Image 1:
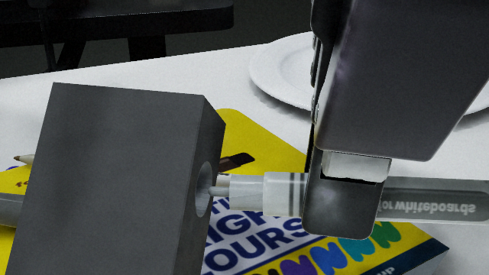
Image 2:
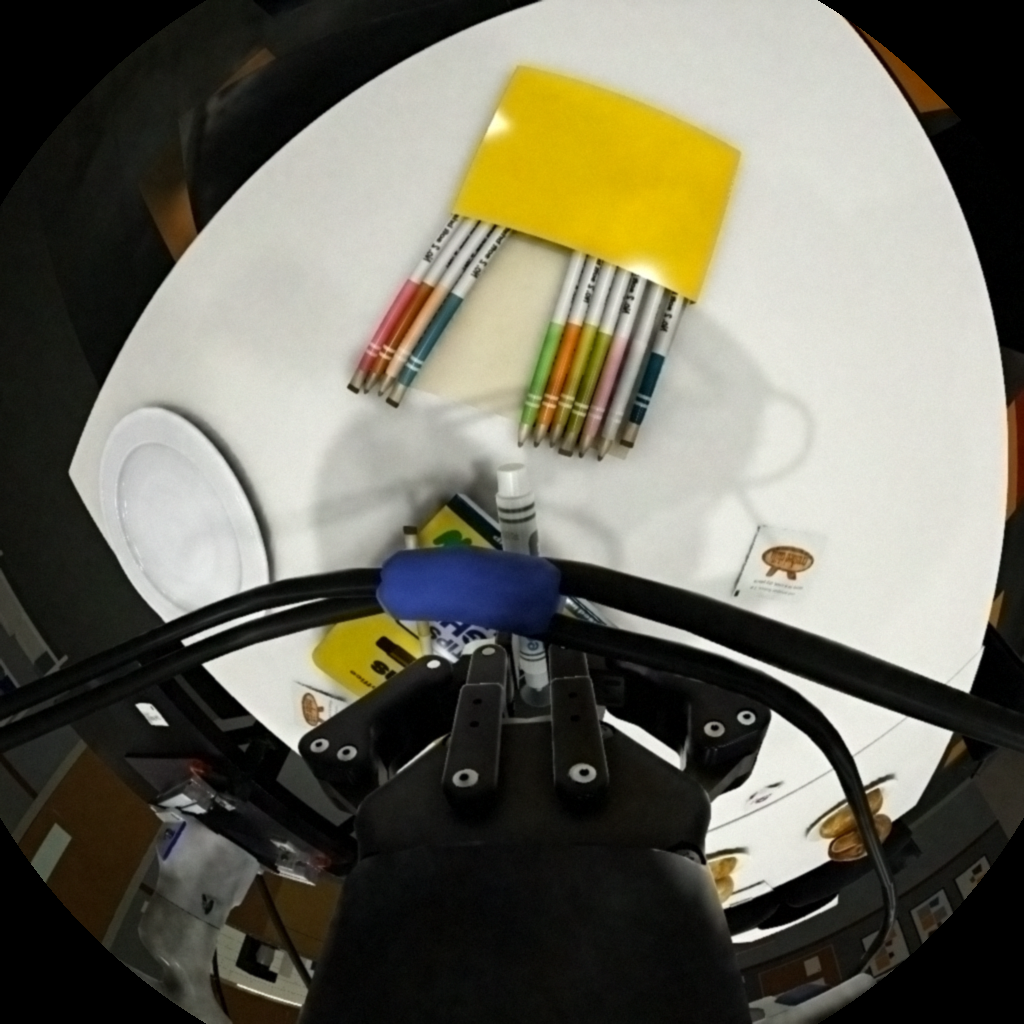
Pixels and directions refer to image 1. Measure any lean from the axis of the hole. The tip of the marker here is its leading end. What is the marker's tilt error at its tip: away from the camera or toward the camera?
The tip is off by 6° toward the camera.

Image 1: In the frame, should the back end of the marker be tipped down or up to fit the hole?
down

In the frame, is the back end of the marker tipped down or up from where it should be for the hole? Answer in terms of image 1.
up

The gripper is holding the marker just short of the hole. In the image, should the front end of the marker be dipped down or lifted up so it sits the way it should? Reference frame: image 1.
up
